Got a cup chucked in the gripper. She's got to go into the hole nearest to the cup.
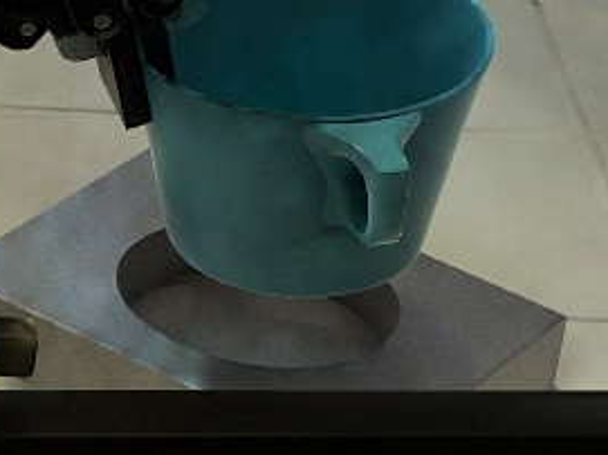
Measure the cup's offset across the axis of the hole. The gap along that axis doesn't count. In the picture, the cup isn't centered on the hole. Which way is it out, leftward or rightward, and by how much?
Rightward, 7.3 mm

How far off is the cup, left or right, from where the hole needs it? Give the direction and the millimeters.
7.3 mm right

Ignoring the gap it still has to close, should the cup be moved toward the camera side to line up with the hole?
No

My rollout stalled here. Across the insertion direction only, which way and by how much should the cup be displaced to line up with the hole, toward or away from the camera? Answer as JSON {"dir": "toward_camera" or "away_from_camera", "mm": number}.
{"dir": "away_from_camera", "mm": 9.4}

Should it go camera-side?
No.

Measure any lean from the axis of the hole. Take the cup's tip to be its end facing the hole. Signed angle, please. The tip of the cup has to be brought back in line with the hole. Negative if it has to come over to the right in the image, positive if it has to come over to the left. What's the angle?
5°

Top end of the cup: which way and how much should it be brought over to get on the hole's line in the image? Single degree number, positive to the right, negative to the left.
5°
